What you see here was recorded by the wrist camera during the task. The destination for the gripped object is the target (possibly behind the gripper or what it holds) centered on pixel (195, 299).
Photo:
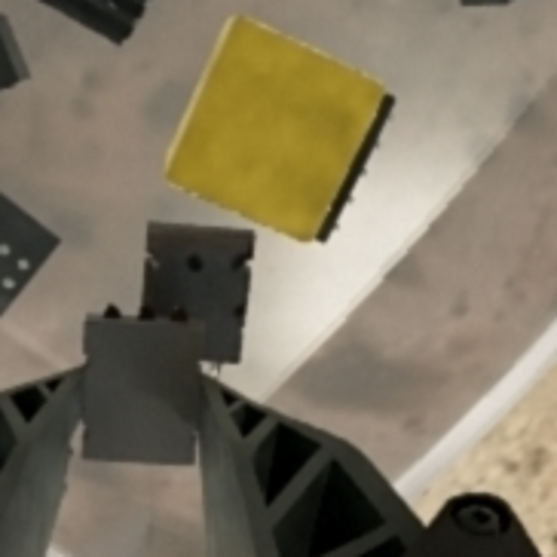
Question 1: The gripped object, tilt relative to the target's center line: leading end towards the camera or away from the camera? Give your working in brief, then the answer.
If it were straight, the gripped object would be seen about 29° from end-on
It's seen about 23° from end-on
Its tail end leans 29 - 23 = 6° towards the camera, so its leading end points away from the camera
=> Away

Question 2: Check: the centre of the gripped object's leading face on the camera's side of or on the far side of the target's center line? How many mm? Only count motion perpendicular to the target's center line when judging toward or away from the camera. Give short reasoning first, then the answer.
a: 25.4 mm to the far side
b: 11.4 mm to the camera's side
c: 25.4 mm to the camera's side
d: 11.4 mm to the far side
Leading end at [142, 386], target at [195, 299]
Gap along the axis ≈ 13.1 mm
Pushed straight on, it lands at [147, 352]
Its miss has a component of 56.1 px away from the camera
Scale that way ≈ 4.91 px/mm
Offset = 56.1 / 4.91 = 11.4 mm
=> d

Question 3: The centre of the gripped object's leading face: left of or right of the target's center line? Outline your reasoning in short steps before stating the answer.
Leading end at [142, 386], target at [195, 299]
Gap along the axis ≈ 13.1 mm
Pushed straight on, it lands at [147, 352]
Its miss has a component of 43.9 px left
Scale that way ≈ 5.41 px/mm
Offset = 43.9 / 5.41 = 8.1 mm
=> Left

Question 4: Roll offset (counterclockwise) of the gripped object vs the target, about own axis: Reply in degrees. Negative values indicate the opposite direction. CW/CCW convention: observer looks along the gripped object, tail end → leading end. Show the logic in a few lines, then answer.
Across its leading end, its midline runs from [85, 382] to [199, 388]
Matched to the target, that would run from [85, 381] to [199, 390]
So it's rolled about 2° counterclockwise
=> 2

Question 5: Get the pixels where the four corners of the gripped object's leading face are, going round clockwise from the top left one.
[87, 312], [204, 318], [194, 453], [84, 447]

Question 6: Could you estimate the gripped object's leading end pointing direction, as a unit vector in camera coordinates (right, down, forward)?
[0.08, -0.13, 0.99]
